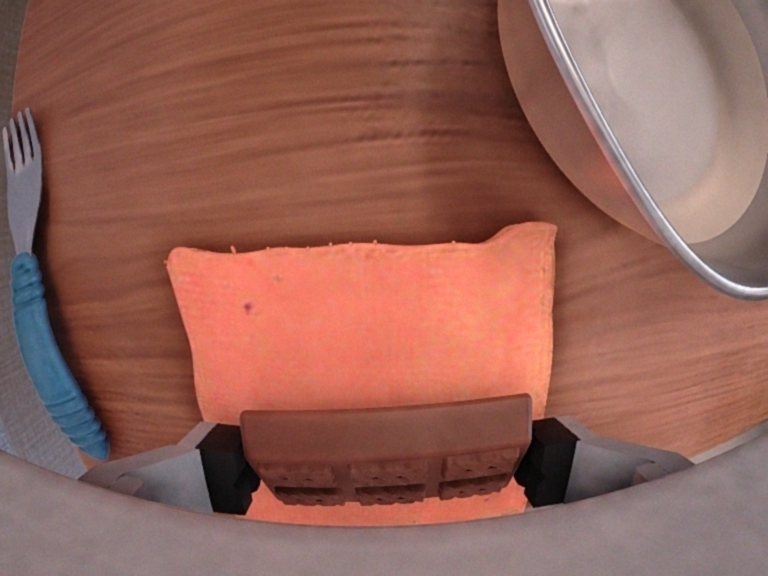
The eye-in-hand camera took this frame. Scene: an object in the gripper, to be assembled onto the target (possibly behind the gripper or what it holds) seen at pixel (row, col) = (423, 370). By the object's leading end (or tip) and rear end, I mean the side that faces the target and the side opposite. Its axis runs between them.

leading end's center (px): [388, 444]
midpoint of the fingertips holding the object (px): [388, 451]
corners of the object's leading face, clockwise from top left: [237, 408], [532, 391], [504, 459], [277, 472]
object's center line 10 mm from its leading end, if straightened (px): [389, 469]
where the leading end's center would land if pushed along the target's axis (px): [387, 421]
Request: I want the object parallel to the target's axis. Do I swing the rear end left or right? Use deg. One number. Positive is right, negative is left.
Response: -1
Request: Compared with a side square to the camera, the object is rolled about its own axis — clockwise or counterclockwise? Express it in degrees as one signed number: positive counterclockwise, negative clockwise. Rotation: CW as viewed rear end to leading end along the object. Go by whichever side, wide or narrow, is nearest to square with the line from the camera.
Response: +1
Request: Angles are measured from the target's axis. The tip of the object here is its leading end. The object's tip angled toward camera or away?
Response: toward
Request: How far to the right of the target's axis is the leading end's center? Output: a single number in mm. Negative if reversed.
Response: +5
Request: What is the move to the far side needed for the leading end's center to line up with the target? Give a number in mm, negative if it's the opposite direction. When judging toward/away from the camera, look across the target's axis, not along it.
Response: +1
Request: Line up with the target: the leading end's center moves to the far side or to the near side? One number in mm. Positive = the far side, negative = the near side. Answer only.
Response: +1
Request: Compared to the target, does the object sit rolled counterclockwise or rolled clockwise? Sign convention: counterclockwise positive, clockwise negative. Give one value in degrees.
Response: 0
